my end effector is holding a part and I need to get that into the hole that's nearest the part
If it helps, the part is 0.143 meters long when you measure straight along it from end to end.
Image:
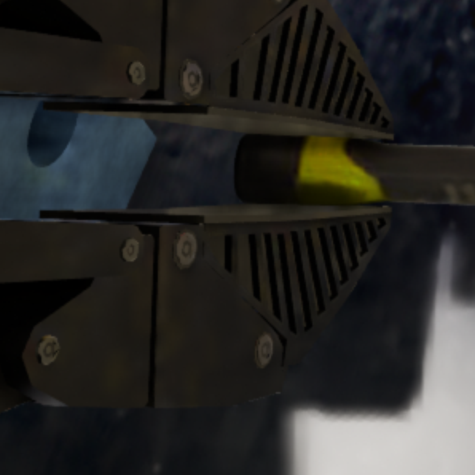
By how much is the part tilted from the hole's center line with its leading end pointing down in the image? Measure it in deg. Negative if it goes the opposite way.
12.0
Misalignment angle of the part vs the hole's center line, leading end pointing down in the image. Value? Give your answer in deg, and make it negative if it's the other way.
12.0
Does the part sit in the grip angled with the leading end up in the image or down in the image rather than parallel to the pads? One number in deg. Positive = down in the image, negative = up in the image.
-0.5
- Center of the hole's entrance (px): [53, 123]
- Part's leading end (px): [244, 167]
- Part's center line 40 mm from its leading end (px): [446, 175]
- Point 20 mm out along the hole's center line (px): [159, 149]
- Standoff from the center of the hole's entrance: 36.4 mm
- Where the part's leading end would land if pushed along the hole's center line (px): [53, 121]
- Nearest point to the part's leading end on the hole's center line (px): [243, 169]
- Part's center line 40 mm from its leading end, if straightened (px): [441, 215]
